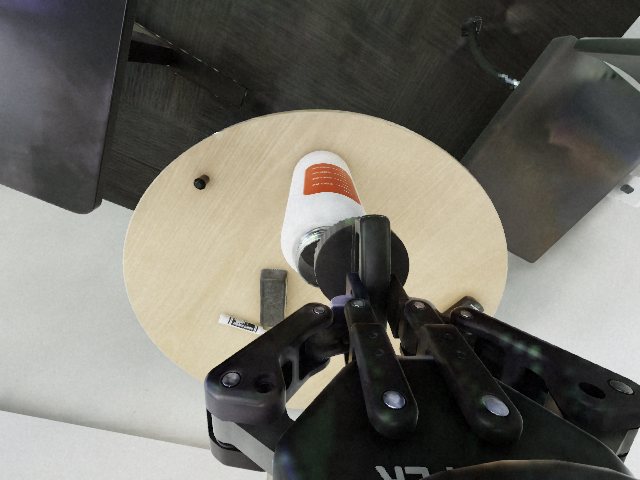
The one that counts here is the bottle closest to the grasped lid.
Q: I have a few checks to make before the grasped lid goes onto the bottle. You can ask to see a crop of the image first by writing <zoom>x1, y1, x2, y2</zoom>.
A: <zoom>270, 130, 480, 340</zoom>
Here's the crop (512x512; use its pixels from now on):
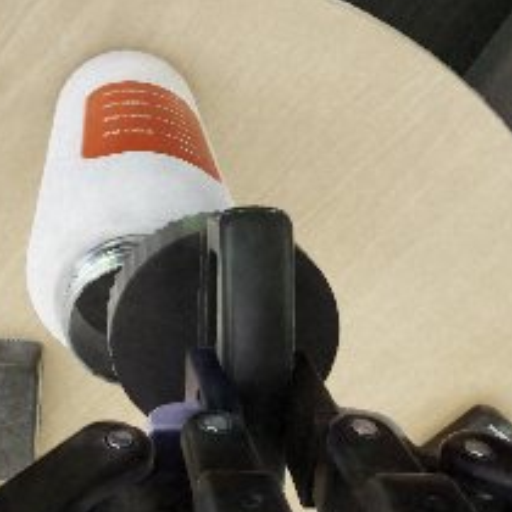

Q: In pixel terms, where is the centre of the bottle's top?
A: [143, 328]

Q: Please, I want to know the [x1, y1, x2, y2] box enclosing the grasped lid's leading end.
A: [107, 209, 319, 409]

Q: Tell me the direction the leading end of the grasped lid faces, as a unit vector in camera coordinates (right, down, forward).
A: [-0.02, -0.29, 0.96]

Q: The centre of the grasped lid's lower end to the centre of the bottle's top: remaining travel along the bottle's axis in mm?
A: 17.7 mm

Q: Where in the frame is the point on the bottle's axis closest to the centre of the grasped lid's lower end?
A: [145, 360]

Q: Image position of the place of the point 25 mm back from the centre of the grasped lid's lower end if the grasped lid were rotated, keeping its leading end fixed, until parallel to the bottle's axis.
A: [225, 363]

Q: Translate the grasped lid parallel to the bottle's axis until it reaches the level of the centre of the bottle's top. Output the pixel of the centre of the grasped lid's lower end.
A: [206, 285]

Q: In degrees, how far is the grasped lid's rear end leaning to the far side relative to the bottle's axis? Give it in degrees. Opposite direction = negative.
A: -13.5

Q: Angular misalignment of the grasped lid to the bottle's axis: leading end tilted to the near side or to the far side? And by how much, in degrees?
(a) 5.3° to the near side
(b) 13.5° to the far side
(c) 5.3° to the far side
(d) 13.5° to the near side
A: b

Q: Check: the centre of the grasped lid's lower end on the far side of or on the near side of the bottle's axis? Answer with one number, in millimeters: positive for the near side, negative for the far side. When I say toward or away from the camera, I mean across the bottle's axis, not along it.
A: +14.5

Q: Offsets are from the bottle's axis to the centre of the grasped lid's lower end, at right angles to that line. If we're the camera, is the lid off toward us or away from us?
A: toward us

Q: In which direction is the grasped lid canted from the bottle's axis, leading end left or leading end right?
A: Left
